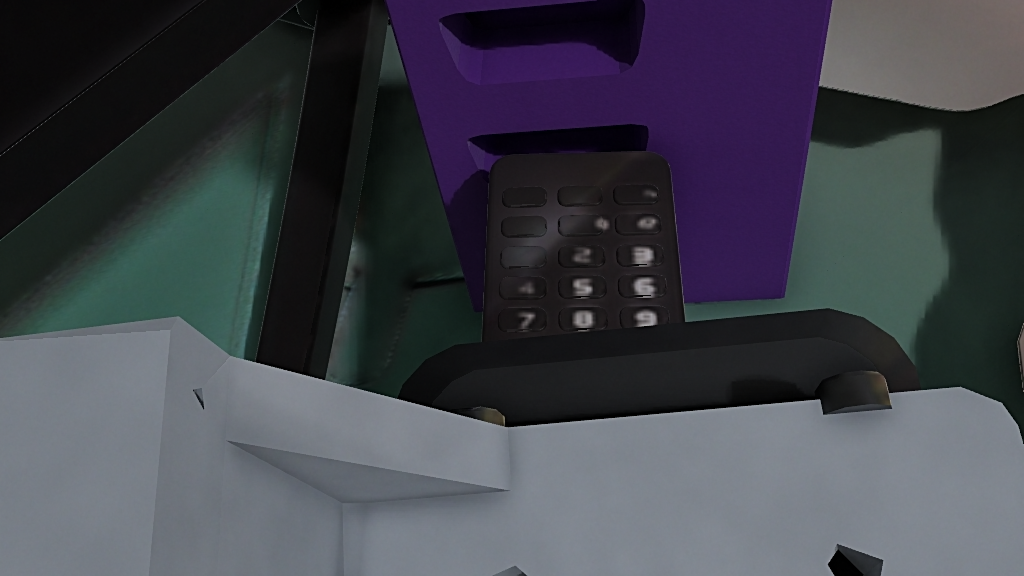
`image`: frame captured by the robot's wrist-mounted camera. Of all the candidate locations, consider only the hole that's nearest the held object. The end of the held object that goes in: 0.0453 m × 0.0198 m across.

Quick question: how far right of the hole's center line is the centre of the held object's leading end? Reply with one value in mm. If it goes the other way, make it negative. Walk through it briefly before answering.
Leading end at (578, 173), hole at (559, 159)
Gap along the axis ≈ 3.4 mm
Pushed straight in, it lands at (578, 164)
Its miss has a component of 19.3 px right
Scale that way ≈ 3.83 px/mm
Offset = 19.3 / 3.83 = 5.0 mm
=> 5.0
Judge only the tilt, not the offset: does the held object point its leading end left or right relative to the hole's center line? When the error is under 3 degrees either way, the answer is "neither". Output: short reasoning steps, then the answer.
Leading end at (578, 173)
30 mm back along its center line: (581, 268)
If it were straight, that would be at (578, 263)
The difference has a component of 2.5 px right
At about 4.16 px/mm, that's 2.5 / 4.16 = 0.6 mm
Its tail end leans asin(0.6 / 30) = 1° that way, so its leading end points left
=> neither
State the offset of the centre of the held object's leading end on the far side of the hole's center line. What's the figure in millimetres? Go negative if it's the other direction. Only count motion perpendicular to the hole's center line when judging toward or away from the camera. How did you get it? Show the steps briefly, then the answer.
Leading end at (578, 173), hole at (559, 159)
Gap along the axis ≈ 3.4 mm
Pushed straight in, it lands at (578, 164)
Its miss has a component of 5.2 px away from the camera
Scale that way ≈ 2.75 px/mm
Offset = 5.2 / 2.75 = 1.9 mm
=> 1.9
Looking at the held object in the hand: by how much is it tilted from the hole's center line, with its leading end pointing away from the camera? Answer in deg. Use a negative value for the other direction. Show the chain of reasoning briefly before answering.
Leading end at (578, 173)
30 mm back along its center line: (581, 268)
If it were straight, that would be at (578, 263)
The difference has a component of 5.8 px away from the camera
At about 2.61 px/mm, that's 5.8 / 2.61 = 2.2 mm
Its tail end leans asin(2.2 / 30) = 4° that way, so its leading end points toward the camera
=> -4
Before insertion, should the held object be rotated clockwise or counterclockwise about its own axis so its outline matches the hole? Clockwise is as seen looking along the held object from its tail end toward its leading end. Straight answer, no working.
counterclockwise
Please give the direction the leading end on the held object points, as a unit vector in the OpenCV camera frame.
[0.02, -0.84, 0.55]
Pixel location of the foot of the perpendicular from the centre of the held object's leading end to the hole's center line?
(559, 168)
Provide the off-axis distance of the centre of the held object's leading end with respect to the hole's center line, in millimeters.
5.4
